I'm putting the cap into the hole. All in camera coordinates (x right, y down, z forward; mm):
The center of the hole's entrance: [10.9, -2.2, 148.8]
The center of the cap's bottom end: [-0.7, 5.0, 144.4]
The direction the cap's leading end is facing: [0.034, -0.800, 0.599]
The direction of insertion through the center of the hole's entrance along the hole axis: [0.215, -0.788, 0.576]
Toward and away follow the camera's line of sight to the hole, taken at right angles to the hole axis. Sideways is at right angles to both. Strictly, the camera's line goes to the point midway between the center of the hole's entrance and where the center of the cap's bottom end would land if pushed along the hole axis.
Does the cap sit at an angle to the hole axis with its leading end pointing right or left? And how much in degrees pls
left, 10 deg

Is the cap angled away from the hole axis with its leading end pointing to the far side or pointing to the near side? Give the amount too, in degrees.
far side, 2 deg

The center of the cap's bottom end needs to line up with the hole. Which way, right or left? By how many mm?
right, 9.4 mm

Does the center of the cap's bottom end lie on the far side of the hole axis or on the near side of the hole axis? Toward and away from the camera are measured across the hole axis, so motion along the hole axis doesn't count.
far side
